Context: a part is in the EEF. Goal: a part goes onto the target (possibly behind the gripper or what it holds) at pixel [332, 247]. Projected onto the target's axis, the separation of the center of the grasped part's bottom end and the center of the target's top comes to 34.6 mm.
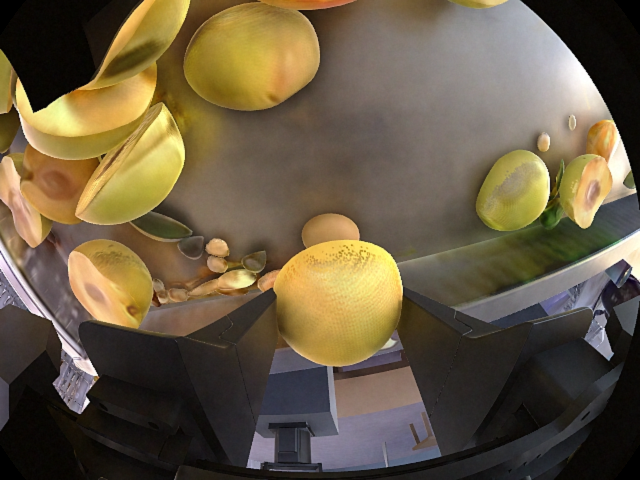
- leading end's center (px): (340, 296)
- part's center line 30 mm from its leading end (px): (344, 356)
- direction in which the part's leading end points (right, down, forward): [-0.01, -0.58, 0.81]
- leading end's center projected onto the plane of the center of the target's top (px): (333, 251)
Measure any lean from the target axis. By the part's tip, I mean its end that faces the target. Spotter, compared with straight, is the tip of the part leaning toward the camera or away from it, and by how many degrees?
Toward the camera, 2.5°
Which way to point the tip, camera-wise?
Away from the camera.
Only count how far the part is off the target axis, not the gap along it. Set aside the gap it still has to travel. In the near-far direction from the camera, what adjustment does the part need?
Move it nearer the camera.
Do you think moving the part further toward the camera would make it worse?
No
